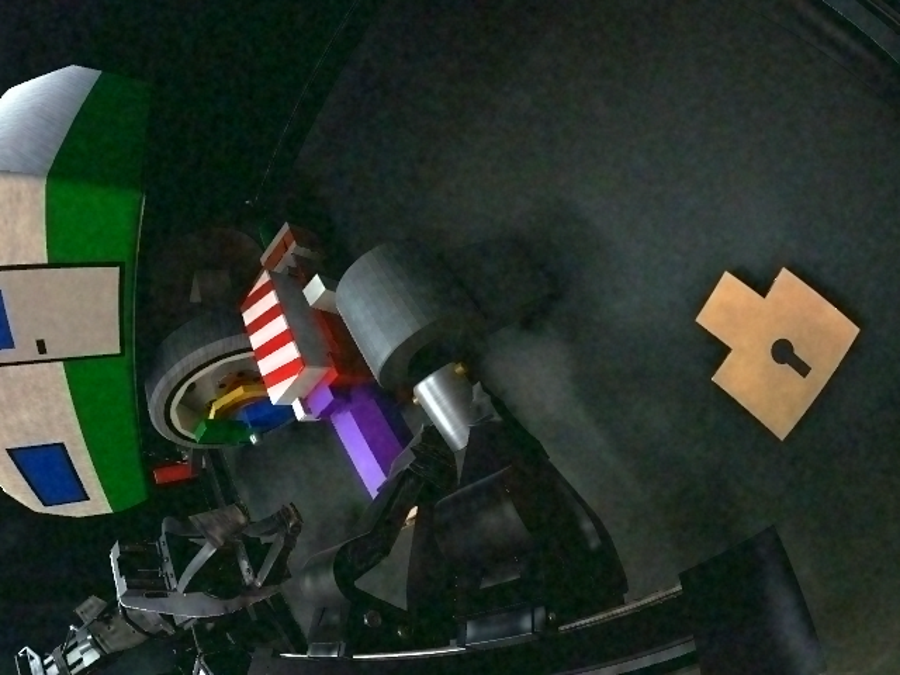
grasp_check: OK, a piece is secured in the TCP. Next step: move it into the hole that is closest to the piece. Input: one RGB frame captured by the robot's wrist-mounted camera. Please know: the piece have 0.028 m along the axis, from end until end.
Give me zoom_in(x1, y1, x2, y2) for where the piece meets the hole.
zoom_in(320, 260, 510, 450)
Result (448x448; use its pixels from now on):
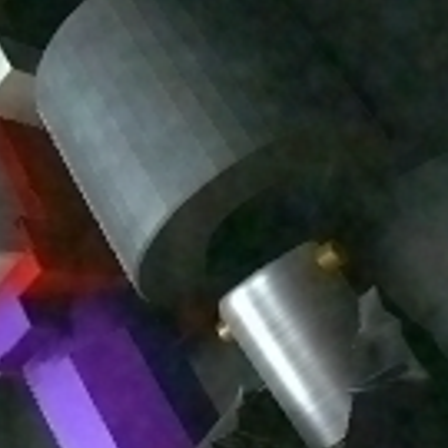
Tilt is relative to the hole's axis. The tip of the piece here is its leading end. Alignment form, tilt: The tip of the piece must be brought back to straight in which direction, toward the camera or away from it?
The tip must be brought back 15° away from the camera.
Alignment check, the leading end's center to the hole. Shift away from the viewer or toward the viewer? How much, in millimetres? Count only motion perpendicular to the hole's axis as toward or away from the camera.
2.1 mm toward
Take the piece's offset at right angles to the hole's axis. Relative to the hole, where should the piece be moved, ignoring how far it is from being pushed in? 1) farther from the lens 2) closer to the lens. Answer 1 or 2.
2
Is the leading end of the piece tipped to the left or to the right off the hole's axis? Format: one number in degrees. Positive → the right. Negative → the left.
0
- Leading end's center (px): x=266, y=272
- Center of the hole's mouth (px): x=267, y=221
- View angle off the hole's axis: 66 degrees
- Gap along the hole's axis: 6.3 mm
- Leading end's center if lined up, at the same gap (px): x=287, y=252
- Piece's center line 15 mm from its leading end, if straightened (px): x=316, y=349
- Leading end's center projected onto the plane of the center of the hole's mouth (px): x=246, y=241
